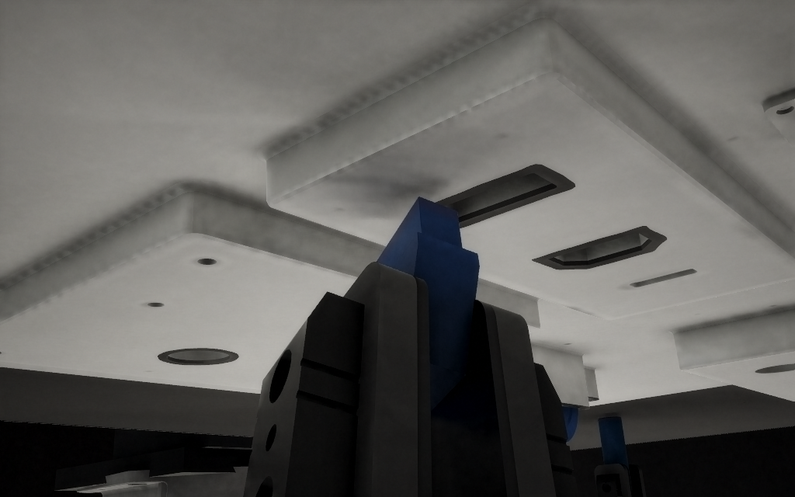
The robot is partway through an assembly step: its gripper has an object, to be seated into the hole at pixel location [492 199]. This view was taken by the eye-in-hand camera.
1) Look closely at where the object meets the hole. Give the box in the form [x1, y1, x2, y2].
[210, 87, 620, 497]
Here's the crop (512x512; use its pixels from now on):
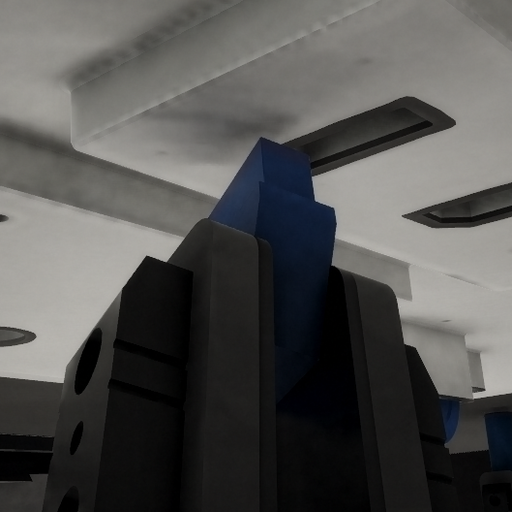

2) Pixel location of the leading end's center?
(249, 198)

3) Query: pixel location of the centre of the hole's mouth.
(352, 141)

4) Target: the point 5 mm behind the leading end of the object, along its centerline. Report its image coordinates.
(251, 227)

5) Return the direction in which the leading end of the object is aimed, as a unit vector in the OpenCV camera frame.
[-0.02, -0.68, 0.73]

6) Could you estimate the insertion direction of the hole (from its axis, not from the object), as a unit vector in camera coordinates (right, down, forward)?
[-0.06, -0.94, 0.34]

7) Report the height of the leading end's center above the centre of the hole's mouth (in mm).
6.6 mm

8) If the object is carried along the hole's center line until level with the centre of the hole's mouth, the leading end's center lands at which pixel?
(246, 148)

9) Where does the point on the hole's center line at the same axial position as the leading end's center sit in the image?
(357, 190)

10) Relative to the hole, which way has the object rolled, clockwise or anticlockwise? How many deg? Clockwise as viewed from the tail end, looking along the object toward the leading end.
anticlockwise, 22°

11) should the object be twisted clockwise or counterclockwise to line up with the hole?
clockwise

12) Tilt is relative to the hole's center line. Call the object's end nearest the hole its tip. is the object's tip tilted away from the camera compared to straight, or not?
yes

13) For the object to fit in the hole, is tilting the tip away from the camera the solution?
No

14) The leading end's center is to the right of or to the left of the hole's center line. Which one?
left

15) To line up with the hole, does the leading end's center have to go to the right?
yes
